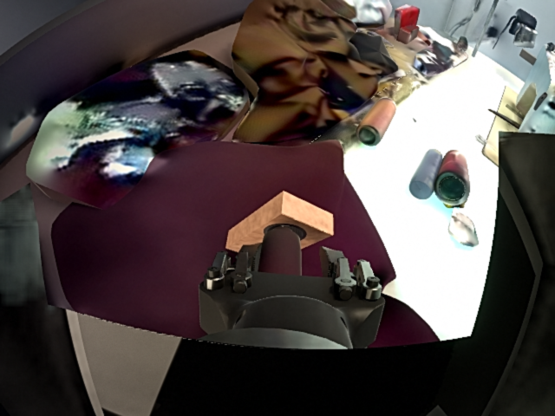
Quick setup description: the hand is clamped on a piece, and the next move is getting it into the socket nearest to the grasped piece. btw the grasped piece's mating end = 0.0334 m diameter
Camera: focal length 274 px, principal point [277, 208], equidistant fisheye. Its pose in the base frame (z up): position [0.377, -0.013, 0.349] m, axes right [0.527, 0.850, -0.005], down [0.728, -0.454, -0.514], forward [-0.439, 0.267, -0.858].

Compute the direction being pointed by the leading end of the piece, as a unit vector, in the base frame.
[-0.79, 0.58, -0.22]

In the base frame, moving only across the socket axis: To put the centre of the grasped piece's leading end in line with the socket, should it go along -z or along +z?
-z

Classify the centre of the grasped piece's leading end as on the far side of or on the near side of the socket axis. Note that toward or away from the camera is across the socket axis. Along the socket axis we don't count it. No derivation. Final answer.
near side

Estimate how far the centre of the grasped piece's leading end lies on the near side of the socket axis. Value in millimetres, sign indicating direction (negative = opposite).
15.9

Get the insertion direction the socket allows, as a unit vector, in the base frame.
[-0.80, 0.60, 0.00]

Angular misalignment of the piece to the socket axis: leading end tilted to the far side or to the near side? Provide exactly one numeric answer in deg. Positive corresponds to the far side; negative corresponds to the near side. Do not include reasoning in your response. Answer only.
13

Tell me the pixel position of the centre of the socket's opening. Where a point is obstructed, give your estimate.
[284, 233]

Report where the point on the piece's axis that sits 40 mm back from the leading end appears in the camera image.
[279, 271]

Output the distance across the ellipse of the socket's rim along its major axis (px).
36 px

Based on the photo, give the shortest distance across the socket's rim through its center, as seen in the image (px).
16 px

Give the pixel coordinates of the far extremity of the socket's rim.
[284, 240]

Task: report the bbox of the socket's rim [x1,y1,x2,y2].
[267, 225, 303, 240]

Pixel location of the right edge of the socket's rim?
[302, 234]

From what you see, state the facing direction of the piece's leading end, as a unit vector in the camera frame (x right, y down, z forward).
[0.08, -0.72, 0.69]

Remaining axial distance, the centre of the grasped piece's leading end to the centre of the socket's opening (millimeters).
6.6 mm

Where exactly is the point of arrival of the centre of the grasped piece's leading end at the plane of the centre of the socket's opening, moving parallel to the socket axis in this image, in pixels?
[282, 225]
